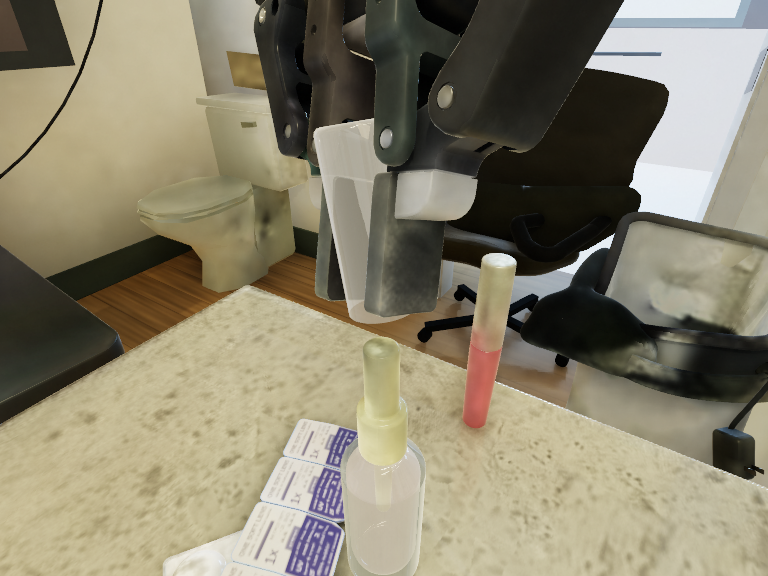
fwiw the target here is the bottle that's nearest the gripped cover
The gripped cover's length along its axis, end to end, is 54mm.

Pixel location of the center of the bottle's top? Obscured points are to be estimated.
(381, 346)
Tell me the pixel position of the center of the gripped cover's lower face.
(383, 308)
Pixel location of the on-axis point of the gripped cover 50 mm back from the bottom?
(354, 138)
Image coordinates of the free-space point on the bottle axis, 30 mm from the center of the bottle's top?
(380, 263)
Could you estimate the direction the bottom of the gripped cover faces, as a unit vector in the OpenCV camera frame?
[0.15, 0.92, 0.35]
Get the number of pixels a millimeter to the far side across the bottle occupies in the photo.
2.0
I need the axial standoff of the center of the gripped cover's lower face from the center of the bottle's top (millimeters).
13.3 mm
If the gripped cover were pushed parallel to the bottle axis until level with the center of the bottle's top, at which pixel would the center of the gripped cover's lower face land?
(383, 342)
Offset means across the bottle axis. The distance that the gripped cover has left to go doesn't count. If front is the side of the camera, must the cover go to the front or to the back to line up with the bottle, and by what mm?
To the front, 2.0 mm.
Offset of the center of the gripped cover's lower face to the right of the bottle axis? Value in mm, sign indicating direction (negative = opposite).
0.6
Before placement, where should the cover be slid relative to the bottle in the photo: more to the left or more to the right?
It should be slid more to the left.
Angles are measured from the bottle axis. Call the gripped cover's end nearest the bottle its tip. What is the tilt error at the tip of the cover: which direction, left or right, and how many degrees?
Right, 9°
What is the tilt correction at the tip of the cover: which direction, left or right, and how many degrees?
Left, 9°
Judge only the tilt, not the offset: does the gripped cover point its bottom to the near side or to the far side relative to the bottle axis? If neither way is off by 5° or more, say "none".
Near side
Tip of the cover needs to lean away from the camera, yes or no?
Yes
